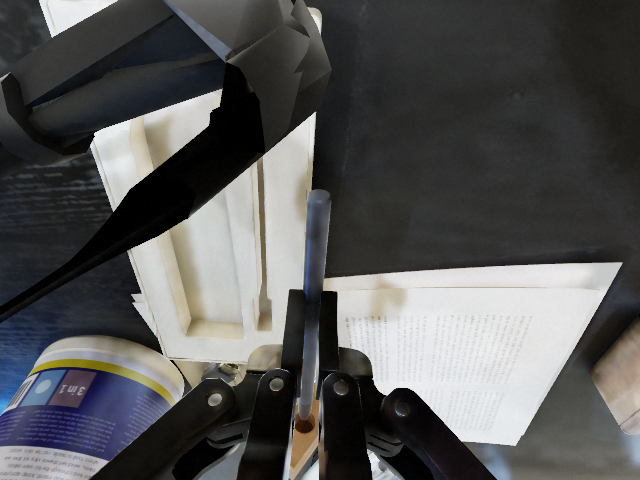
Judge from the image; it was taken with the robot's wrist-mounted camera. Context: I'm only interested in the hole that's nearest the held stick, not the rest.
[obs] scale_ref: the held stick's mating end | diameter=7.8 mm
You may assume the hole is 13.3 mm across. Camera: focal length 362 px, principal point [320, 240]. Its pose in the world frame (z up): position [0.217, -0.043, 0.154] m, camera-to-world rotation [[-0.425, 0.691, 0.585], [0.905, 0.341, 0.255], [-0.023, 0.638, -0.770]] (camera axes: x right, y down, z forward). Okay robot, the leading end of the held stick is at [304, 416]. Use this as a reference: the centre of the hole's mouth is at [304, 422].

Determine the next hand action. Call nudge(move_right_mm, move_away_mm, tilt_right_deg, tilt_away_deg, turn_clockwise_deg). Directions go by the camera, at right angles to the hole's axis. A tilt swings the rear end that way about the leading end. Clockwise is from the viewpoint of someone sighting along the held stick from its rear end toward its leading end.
nudge(0.4, -1.5, 0, -1, 0)
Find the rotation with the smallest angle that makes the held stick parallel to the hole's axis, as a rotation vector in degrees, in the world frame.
[0, 1, 0]
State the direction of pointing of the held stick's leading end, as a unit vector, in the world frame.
[0.93, 0.37, 0.02]
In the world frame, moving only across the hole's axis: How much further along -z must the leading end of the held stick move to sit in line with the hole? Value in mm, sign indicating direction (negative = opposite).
-2
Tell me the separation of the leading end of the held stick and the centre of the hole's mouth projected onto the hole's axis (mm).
3
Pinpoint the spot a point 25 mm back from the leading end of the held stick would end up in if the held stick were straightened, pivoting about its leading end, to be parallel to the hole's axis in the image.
[305, 396]
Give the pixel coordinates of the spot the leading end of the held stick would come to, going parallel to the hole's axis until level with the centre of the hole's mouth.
[304, 419]
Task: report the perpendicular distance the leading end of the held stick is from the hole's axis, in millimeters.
2
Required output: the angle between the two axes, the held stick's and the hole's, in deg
1
